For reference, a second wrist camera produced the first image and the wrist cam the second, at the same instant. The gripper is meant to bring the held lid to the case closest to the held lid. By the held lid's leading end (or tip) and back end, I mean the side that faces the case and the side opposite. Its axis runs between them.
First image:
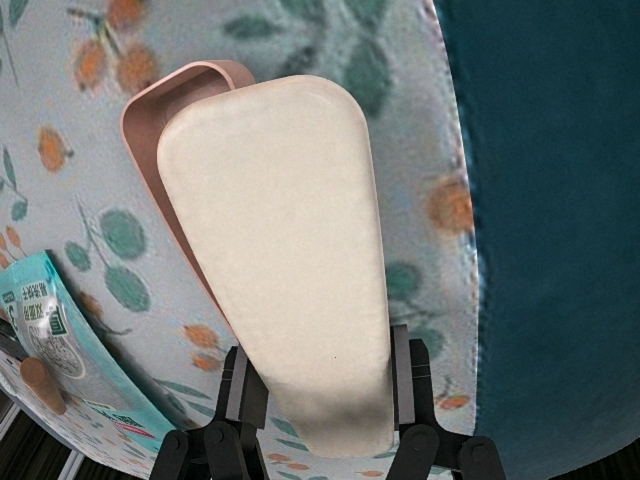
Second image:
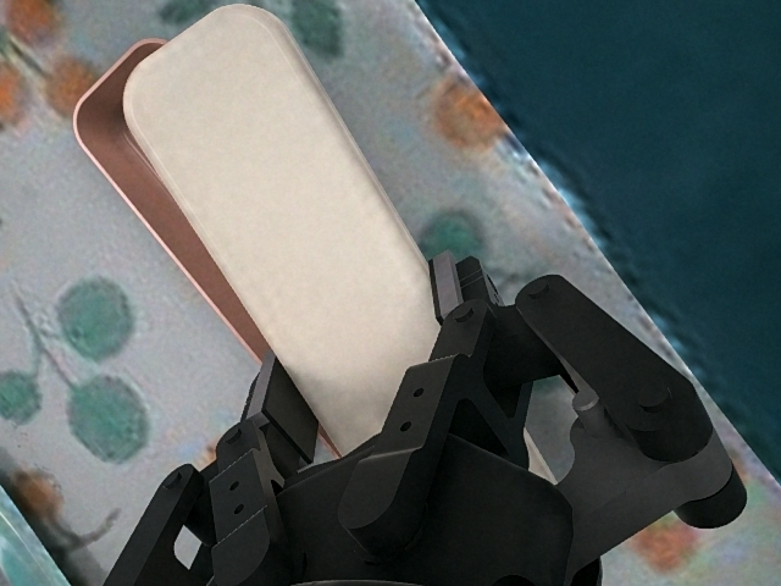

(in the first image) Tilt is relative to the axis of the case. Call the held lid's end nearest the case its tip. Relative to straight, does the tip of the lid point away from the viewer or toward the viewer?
toward
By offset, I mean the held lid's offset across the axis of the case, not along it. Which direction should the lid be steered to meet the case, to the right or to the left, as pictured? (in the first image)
It should be steered to the left.
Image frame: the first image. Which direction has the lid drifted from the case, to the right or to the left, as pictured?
It has drifted to the right.
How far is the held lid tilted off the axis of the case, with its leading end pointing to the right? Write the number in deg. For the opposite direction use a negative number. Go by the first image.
-4
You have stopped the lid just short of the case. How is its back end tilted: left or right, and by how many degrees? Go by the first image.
Right, 4°
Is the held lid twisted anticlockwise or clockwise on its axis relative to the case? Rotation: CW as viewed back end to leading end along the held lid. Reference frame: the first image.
Clockwise
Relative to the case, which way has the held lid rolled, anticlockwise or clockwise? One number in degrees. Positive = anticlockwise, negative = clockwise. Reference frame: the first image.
-8
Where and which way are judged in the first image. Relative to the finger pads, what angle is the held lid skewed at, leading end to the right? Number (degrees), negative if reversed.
-3
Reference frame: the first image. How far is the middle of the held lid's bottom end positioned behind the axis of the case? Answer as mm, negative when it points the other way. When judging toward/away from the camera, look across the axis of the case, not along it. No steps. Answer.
7
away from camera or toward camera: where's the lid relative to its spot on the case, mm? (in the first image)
away from camera, 7 mm
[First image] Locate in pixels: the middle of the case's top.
(275, 322)
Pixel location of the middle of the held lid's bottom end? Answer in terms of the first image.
(324, 362)
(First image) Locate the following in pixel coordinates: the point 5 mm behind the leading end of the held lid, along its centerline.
(323, 373)
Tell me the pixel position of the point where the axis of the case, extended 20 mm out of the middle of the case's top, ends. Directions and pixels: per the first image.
(263, 362)
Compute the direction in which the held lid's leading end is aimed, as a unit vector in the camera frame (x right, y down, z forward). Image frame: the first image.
[0.06, -0.55, 0.83]
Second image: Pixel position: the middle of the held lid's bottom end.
(372, 342)
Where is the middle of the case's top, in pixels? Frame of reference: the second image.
(306, 320)
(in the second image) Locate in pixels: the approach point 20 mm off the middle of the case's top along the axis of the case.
(286, 338)
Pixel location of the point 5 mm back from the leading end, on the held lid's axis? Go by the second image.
(370, 347)
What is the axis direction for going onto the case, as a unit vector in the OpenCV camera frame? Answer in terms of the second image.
[0.16, -0.22, 0.96]
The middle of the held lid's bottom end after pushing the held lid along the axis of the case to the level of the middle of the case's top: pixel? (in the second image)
(378, 333)
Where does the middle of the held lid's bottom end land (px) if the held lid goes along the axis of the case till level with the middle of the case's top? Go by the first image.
(326, 345)
